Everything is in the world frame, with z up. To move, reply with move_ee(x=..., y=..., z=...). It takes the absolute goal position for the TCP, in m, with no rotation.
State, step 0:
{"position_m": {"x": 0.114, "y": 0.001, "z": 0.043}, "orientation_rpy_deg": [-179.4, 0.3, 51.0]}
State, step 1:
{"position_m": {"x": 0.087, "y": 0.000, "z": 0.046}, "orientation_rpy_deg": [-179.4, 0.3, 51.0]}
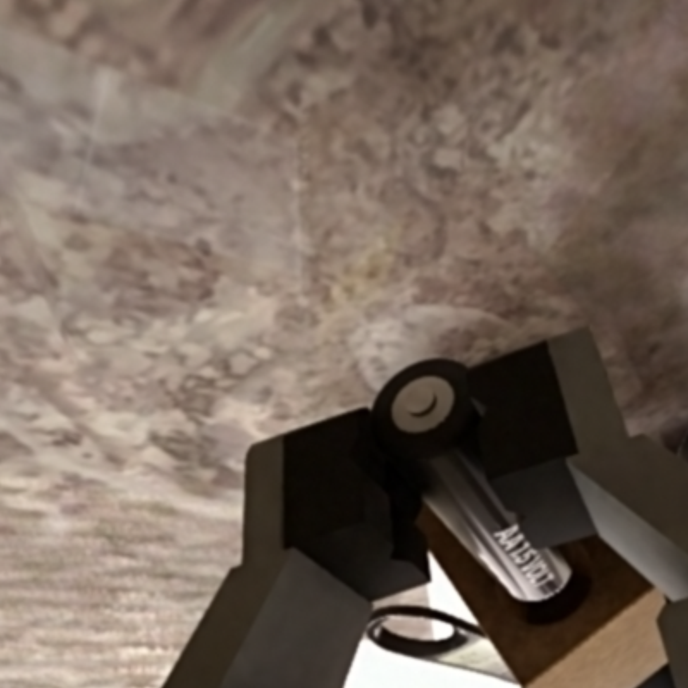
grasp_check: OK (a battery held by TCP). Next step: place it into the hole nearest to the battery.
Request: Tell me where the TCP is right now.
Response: {"x": 0.087, "y": 0.000, "z": 0.046}

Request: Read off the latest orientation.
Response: [-179.4, 0.3, 51.0]
